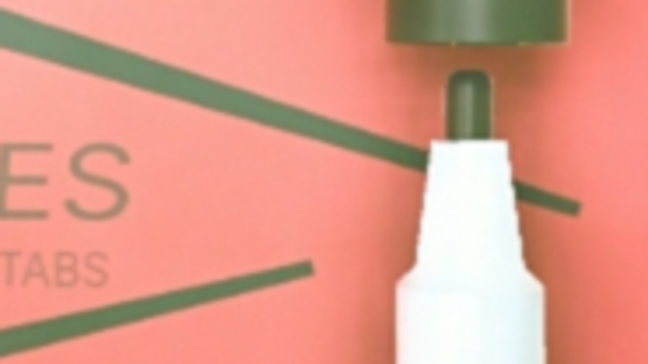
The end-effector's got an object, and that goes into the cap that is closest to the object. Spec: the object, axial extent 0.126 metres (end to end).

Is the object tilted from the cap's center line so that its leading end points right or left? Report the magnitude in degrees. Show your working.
Leading end at (468, 69)
20 mm back along its center line: (469, 309)
If it were straight, that would be at (467, 308)
The difference has a component of 2.3 px right
At about 12.25 px/mm, that's 2.3 / 12.25 = 0.2 mm
Its tail end leans asin(0.2 / 20) = 1° that way, so its leading end points left
So: left, 1°
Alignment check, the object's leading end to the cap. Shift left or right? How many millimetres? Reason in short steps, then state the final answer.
Leading end at (468, 69), cap at (474, 44)
Gap along the axis ≈ 2.1 mm
Pushed straight in, it lands at (468, 44)
Its miss has a component of 6.3 px left
Scale that way ≈ 12.33 px/mm
Offset = 6.3 / 12.33 = 0.5 mm
So: right, 0.5 mm
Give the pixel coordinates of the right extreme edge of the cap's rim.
(551, 45)
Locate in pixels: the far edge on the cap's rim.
(474, 45)
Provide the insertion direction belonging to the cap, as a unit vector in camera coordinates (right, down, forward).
[0.01, -1.00, 0.00]
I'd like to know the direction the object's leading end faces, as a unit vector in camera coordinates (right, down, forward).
[0.00, -1.00, 0.01]
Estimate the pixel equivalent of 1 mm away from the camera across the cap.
0.0
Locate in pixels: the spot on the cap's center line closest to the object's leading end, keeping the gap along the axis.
(474, 70)
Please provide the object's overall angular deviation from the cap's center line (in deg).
1°
